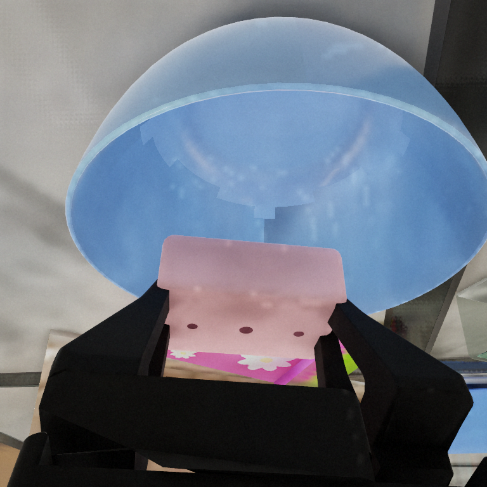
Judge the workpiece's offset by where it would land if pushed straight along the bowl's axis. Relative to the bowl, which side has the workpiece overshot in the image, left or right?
Left
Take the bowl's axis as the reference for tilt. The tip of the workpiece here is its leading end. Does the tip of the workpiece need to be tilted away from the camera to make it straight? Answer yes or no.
no
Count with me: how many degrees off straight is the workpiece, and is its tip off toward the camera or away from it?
6 degrees, away from the camera.
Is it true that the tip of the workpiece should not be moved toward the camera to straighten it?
No
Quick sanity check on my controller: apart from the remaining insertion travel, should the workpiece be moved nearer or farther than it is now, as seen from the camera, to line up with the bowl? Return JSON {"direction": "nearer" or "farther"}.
{"direction": "nearer"}
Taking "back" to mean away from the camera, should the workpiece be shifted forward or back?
forward
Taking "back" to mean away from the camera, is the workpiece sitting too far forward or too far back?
too far back
